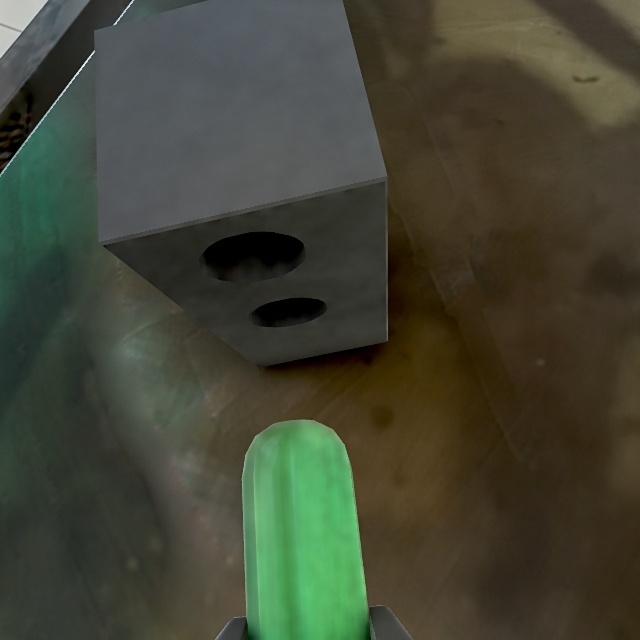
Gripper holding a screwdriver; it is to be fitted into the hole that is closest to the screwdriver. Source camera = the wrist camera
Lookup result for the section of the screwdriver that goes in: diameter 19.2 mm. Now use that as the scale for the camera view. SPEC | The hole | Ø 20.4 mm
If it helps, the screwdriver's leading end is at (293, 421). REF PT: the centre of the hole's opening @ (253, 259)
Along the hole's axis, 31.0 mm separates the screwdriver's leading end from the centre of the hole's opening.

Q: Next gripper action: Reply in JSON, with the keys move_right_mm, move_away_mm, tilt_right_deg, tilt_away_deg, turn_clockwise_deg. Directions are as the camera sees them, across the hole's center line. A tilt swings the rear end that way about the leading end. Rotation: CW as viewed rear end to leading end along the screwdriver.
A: {"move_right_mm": -3.0, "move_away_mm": -6.0, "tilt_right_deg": 4, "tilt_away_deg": 2, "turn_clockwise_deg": 0}
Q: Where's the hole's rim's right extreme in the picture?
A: (306, 252)
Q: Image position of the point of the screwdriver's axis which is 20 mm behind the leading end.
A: (302, 540)
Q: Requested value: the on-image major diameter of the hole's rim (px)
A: 108
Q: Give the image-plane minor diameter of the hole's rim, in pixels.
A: 50
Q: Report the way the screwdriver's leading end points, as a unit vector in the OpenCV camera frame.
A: [-0.10, -0.93, 0.37]
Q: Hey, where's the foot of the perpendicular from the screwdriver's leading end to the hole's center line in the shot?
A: (276, 420)
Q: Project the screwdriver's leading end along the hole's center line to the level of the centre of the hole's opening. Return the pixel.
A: (270, 271)
